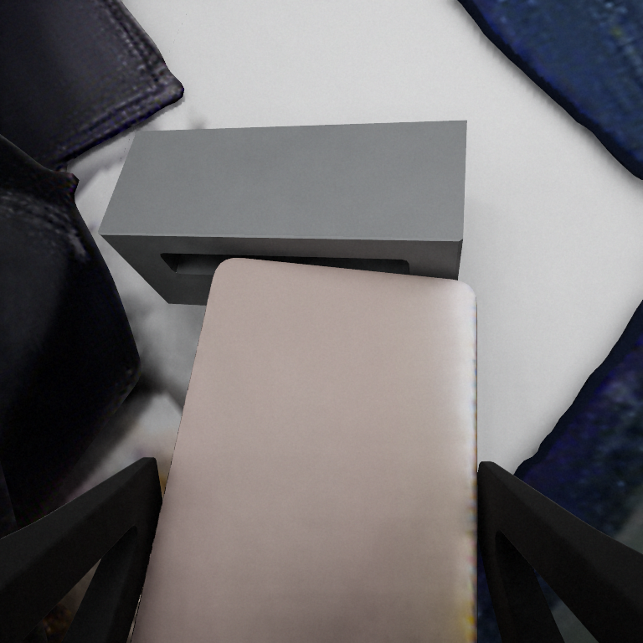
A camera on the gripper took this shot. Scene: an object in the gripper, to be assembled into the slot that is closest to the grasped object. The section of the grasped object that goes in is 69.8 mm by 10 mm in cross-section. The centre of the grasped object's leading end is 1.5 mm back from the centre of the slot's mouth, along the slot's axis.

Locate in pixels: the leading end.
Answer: (345, 274)

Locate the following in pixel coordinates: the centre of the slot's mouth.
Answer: (281, 267)

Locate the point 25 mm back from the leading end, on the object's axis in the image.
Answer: (335, 361)

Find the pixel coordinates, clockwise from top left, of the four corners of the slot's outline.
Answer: (157, 252), (409, 259), (410, 282), (175, 273)

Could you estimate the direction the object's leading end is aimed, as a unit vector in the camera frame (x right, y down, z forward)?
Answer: [0.12, -0.92, 0.38]

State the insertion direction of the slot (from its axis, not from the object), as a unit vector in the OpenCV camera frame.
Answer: [0.14, -0.90, 0.40]

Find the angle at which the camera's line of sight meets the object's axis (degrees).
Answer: 62

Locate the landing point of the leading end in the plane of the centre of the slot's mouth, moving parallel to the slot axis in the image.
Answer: (346, 269)

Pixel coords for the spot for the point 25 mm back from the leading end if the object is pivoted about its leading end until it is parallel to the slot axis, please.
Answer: (333, 360)

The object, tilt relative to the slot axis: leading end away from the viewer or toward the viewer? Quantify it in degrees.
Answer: 1 degree toward

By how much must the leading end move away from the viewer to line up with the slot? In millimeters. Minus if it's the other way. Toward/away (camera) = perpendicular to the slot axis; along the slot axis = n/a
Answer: 4.9

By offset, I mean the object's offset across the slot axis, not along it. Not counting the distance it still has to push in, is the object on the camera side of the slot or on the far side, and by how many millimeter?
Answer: On the camera side, 4.9 mm.

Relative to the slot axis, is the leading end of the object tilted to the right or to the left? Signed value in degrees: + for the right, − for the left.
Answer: -1

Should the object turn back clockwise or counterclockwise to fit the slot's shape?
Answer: counterclockwise

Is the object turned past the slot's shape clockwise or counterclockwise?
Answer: clockwise
